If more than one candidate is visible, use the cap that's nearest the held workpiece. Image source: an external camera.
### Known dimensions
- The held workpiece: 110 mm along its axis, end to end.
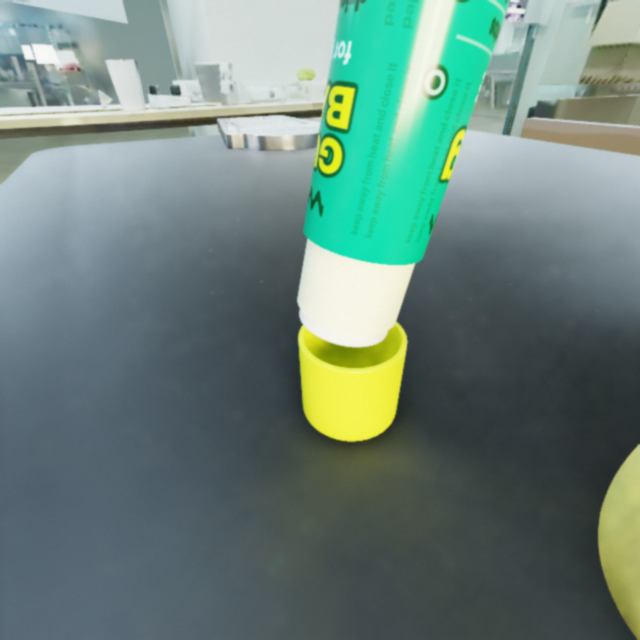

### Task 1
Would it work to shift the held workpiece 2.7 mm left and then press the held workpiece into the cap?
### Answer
No. That move goes the wrong way. Swing the held workpiece's upper end 11 degrees left and 5 degrees to the near side, pivoting on its lower end. Move the held workpiece 2.7 mm right. Then push it straight in.
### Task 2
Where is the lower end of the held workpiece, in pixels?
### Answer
(343, 322)
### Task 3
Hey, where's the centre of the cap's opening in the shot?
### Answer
(352, 335)
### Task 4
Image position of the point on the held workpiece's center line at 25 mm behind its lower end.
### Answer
(364, 235)
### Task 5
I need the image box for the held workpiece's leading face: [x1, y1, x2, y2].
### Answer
[298, 300, 387, 348]
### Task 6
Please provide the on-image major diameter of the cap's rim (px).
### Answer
98
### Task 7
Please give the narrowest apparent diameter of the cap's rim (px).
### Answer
59
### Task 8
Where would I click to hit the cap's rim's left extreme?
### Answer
(303, 333)
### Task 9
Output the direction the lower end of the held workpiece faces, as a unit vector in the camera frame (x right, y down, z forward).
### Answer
[-0.18, 0.85, 0.50]
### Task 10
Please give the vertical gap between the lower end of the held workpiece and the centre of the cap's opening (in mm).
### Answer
4.5
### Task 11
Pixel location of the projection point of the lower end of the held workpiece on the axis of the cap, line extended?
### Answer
(353, 322)
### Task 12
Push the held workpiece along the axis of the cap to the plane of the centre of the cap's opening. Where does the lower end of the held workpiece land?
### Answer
(342, 335)
